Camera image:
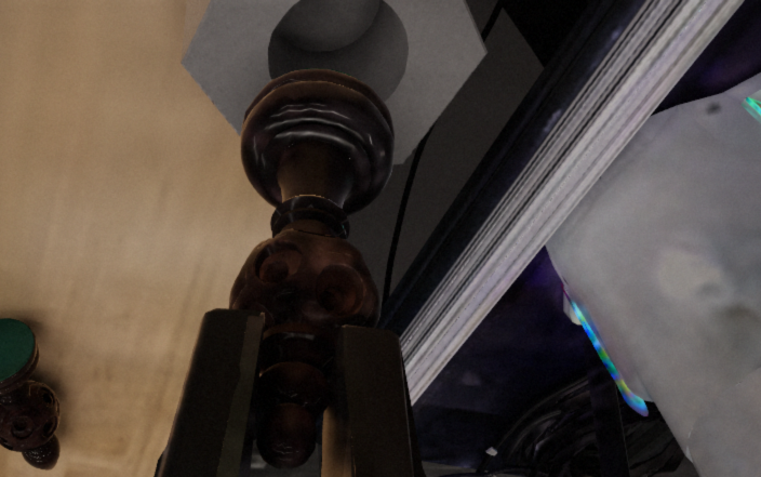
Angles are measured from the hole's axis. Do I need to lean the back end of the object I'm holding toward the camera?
No.
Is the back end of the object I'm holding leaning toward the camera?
Yes.
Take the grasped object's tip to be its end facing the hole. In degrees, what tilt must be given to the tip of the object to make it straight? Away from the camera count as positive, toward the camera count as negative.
-2°
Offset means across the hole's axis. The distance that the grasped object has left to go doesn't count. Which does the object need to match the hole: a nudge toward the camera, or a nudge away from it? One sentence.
It needs a nudge away from the camera.
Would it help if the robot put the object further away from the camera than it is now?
Yes
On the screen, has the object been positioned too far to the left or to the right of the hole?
It has been positioned too far to the left.
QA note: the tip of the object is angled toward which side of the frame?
Right
